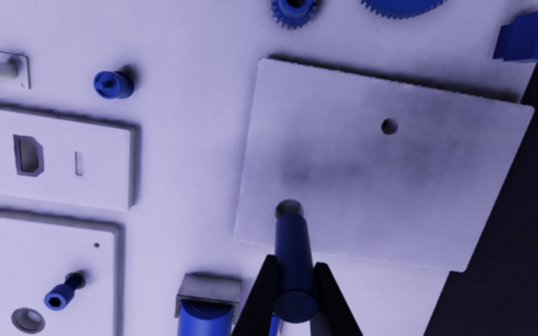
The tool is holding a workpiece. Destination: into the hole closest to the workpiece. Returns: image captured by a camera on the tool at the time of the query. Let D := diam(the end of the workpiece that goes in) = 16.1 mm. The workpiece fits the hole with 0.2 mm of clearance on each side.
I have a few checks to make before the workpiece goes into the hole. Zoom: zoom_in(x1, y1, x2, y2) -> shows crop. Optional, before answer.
zoom_in(230, 160, 400, 330)
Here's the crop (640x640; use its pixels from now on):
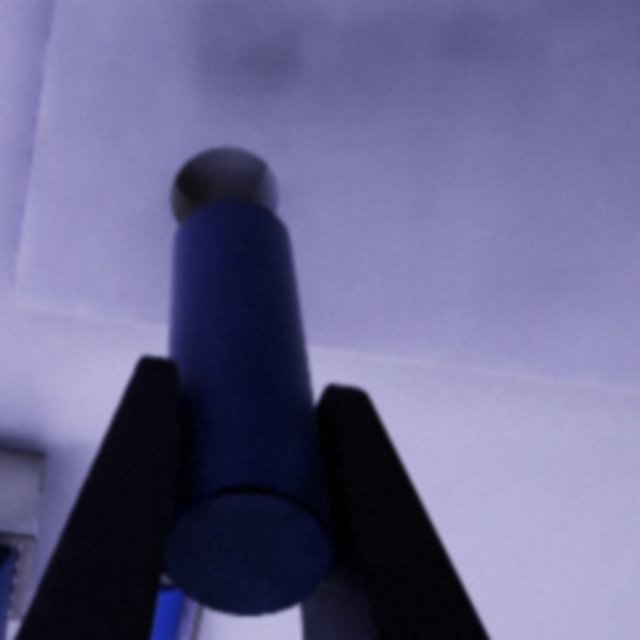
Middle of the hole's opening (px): (225, 197)
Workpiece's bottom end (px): (231, 248)
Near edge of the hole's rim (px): (215, 148)
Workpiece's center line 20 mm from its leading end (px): (237, 345)
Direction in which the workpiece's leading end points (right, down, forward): [0.04, -0.37, 0.93]
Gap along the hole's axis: 22.6 mm
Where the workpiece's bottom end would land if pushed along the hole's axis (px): (217, 176)
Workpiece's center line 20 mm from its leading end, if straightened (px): (248, 333)
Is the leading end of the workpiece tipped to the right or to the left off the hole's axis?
Right
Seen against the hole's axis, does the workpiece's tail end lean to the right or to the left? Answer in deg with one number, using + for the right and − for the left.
-4.4
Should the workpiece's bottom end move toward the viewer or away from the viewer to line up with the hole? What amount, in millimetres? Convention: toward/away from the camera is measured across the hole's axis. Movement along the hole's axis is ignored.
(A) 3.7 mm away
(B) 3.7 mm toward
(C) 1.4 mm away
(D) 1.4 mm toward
A
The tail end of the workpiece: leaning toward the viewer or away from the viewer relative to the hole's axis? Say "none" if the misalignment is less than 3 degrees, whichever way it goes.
Away
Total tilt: 6.1 degrees
